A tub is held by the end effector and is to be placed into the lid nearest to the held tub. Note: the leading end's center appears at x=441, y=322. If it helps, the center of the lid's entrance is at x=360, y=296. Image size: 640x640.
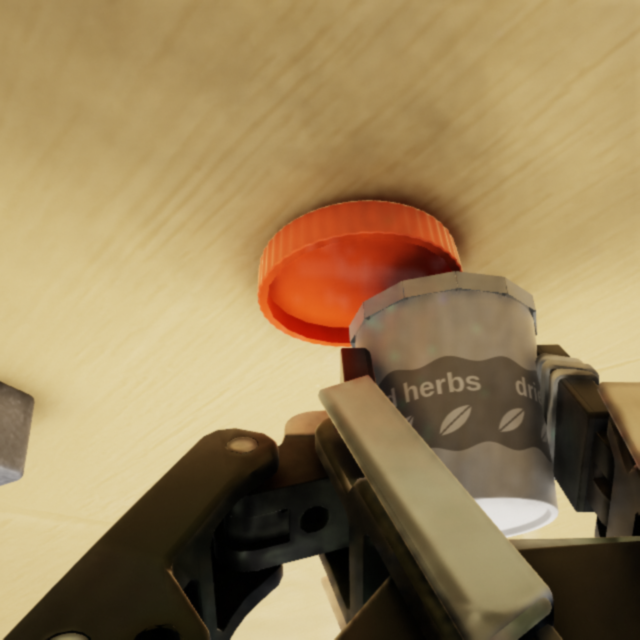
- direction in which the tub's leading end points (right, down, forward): [-0.04, -0.86, 0.50]
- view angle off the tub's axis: 61°
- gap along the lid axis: 8.3 mm

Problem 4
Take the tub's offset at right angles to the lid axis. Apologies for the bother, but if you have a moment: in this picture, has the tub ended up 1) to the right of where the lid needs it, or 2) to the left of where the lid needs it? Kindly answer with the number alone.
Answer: 1

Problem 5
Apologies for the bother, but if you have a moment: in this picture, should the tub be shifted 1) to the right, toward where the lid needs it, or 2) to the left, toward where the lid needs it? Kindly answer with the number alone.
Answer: 2
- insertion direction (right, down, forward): [-0.06, -0.85, 0.52]
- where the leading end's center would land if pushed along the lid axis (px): x=436, y=294

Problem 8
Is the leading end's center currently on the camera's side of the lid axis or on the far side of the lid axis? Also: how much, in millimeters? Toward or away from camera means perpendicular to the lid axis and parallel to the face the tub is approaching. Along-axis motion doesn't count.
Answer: 4.4 mm to the far side

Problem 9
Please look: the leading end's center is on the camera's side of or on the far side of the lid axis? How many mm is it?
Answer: 4.4 mm to the far side

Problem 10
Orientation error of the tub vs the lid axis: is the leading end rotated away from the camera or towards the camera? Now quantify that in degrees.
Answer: 1° towards
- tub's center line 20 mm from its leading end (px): x=452, y=397

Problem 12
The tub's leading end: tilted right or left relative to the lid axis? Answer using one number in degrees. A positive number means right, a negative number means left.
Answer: 1
